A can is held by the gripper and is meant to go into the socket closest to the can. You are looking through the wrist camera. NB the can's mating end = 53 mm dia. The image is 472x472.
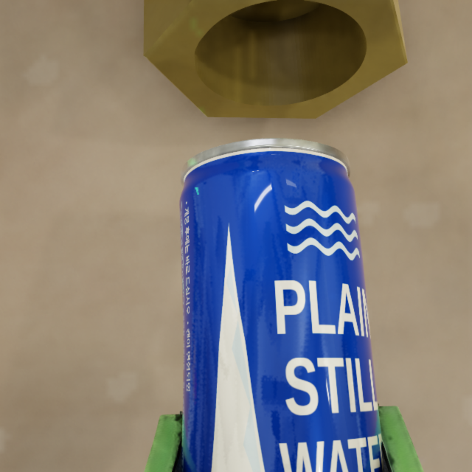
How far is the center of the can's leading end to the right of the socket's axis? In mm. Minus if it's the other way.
-7
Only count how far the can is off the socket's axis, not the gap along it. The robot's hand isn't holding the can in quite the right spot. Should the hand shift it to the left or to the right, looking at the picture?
It should shift it to the right.
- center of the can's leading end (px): (264, 174)
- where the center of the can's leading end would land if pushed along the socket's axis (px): (258, 69)
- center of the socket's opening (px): (279, 60)
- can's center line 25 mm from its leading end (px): (268, 252)
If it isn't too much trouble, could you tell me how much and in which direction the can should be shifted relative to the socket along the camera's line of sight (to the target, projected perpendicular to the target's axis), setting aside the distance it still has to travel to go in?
4 mm toward the camera
